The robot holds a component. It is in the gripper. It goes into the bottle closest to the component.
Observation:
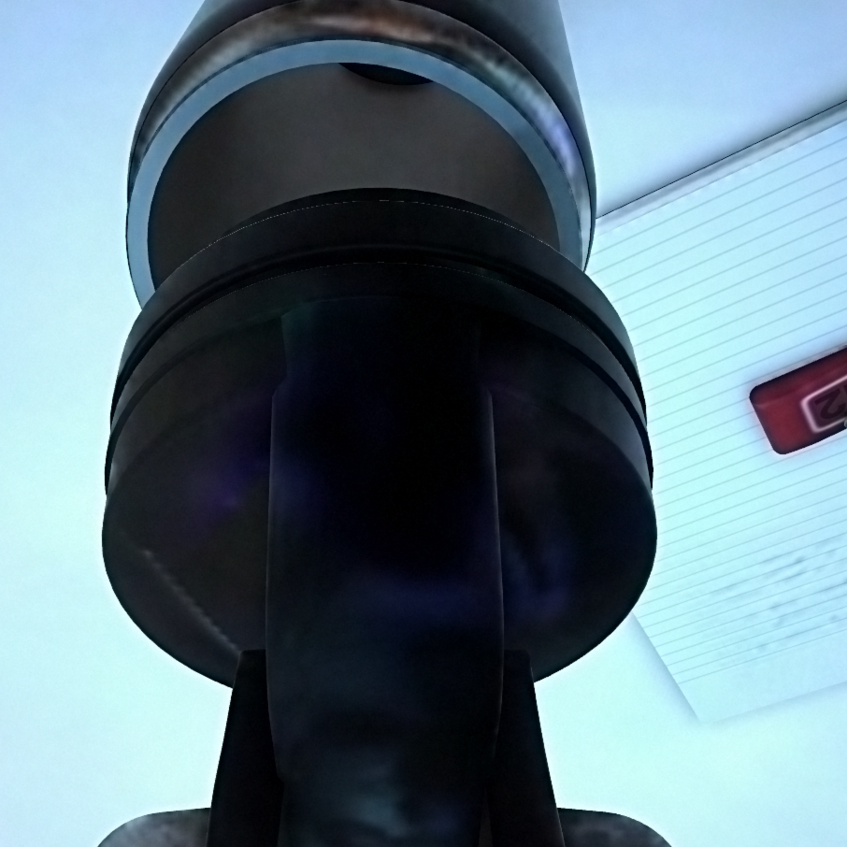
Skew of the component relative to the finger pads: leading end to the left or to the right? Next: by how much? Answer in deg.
0°
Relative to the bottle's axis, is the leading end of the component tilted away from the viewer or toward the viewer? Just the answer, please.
toward
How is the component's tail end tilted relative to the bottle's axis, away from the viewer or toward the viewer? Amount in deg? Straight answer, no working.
away, 10°
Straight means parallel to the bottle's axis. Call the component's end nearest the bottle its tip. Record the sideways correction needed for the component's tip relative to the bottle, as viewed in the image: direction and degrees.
Right, 5°
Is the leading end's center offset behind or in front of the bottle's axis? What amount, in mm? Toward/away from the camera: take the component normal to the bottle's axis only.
behind, 4.3 mm
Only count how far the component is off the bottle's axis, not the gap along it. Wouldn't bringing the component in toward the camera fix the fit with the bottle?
Yes
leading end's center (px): [379, 378]
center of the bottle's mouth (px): [353, 269]
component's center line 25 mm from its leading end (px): [381, 501]
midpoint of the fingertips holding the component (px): [382, 706]
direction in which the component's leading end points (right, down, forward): [-0.03, -0.74, 0.67]
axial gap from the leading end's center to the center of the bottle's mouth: 25.7 mm
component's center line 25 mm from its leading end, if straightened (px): [368, 477]
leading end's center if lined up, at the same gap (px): [340, 349]
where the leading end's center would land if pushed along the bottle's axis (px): [388, 297]
